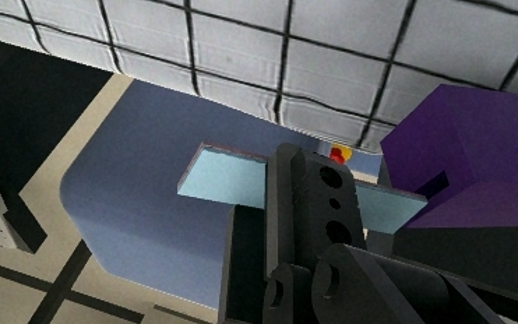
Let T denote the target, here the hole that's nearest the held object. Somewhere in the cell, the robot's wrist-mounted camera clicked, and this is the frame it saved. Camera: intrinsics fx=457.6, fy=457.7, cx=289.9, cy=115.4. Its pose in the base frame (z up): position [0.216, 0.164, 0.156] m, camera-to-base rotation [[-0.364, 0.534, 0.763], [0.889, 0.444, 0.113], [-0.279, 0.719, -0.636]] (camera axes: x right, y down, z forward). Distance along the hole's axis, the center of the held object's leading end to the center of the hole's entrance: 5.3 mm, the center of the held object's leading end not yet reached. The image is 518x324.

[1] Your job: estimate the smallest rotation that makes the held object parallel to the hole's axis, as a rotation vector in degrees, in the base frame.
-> [-7, 4, 8]
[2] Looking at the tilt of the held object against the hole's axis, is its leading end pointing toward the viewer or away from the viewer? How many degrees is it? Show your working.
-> If it were straight, the held object would be seen about 53° from end-on
It's seen about 48° from end-on
Its tail end leans 53 - 48 = 5° toward the viewer, so its leading end points away from the viewer
Answer: Away, 5 degrees
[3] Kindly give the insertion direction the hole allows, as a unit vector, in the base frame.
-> [0.00, 0.90, -0.44]
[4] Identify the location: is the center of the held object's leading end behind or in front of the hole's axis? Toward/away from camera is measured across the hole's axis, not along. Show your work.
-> Leading end at (408, 215), hole at (426, 191)
Gap along the axis ≈ 5.3 mm
Pushed straight in, it lands at (421, 215)
Its miss has a component of 6.6 px away from the viewer
Scale that way ≈ 1.95 px/mm
Offset = 6.6 / 1.95 = 3.4 mm
Answer: Behind
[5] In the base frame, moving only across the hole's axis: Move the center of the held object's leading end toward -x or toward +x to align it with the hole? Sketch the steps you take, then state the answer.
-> Move toward the bottom of the picture ≈ -8.0 mm, along [0.39, 0.41, 0.83]
Move away from the viewer ≈ -3.4 mm, along [0.92, -0.17, -0.35]
x: -8.0 × 0.39 + -3.4 × 0.92 = -6.2 mm
Answer: -x
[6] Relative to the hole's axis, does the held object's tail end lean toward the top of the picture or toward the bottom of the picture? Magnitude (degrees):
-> Up, 10 degrees
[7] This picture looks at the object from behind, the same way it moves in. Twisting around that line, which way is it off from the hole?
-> Counterclockwise.
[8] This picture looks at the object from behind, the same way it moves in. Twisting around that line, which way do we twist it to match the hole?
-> Clockwise.
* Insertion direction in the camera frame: [0.92, 0.08, 0.38]
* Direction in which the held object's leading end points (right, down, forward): [0.87, 0.26, 0.43]
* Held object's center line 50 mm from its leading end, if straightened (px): (267, 216)
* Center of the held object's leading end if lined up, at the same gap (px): (413, 191)
